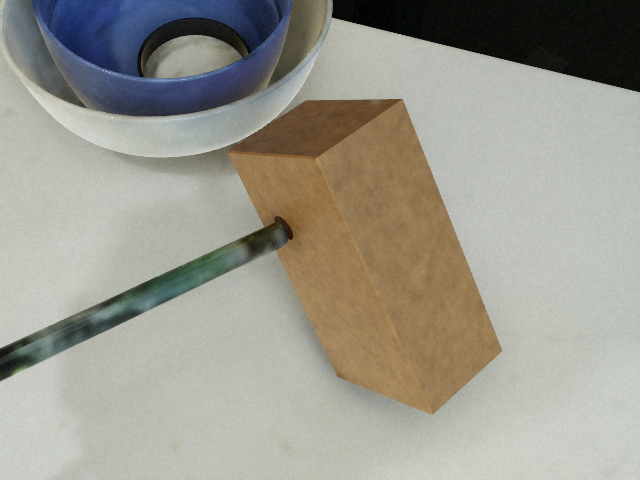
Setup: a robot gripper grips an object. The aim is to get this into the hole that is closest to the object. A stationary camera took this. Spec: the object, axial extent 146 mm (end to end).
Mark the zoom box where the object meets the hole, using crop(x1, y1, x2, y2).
crop(200, 180, 330, 310)
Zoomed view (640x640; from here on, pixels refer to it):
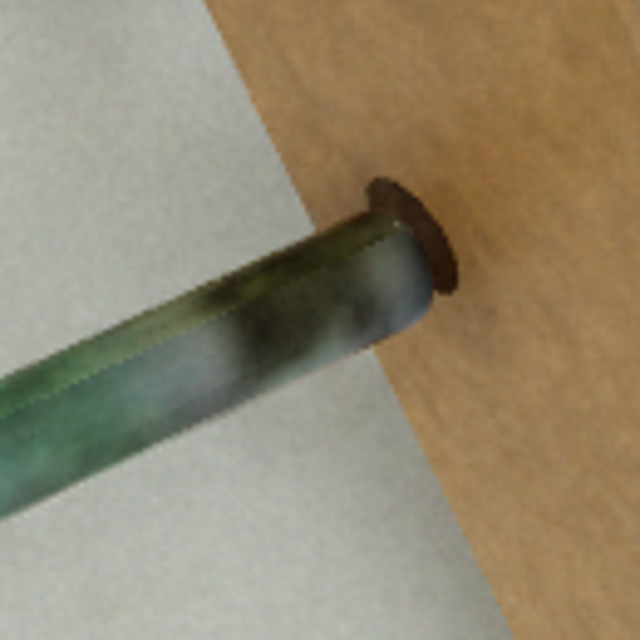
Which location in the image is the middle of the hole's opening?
(412, 236)
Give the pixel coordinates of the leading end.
(405, 260)
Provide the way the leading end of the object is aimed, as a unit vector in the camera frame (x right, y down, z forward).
[0.75, -0.37, 0.55]
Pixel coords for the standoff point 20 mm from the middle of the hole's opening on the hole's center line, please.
(183, 400)
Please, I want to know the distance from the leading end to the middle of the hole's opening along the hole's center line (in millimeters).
1
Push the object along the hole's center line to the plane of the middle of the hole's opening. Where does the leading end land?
(413, 254)
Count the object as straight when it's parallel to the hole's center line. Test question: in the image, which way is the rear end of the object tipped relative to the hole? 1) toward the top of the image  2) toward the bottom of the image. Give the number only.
1
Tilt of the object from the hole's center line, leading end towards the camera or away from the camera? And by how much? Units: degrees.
8° away
